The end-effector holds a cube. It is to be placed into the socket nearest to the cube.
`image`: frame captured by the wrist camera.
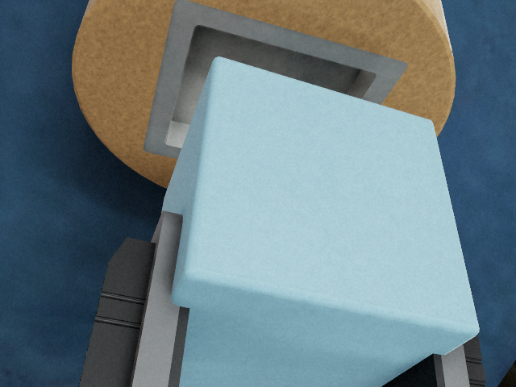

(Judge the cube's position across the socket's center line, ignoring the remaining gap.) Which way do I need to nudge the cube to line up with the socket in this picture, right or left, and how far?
Left, 7.3 mm
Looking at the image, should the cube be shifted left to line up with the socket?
Yes
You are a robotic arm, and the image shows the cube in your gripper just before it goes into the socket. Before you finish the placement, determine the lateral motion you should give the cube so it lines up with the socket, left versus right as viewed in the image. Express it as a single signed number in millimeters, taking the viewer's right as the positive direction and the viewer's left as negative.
-7.3 mm
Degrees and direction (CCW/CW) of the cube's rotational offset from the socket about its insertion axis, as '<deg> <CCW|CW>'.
2 CW
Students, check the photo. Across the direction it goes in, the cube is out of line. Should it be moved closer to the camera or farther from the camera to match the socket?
Farther
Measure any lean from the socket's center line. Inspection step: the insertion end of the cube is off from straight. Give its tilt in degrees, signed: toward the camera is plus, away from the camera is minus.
-4°
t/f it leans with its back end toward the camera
true
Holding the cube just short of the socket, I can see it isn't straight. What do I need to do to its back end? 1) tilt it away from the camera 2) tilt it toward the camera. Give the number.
1
